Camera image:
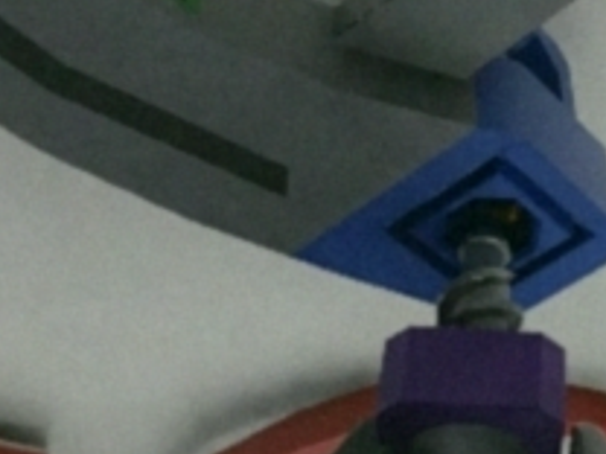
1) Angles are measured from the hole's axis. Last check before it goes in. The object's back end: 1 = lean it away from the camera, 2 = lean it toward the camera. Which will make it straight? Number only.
2
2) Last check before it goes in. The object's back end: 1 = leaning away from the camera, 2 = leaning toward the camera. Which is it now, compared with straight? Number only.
1
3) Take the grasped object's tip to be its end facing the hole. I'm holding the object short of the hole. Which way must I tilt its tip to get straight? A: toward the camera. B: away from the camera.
B
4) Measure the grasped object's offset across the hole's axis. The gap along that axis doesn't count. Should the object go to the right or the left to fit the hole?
It should go to the right.
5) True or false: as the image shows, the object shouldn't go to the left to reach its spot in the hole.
True
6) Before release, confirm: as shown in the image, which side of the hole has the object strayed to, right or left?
Left
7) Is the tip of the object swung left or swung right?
It's swung right.
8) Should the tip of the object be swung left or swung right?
It should be swung left.
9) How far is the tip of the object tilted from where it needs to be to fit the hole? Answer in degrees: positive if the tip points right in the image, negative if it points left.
+5°
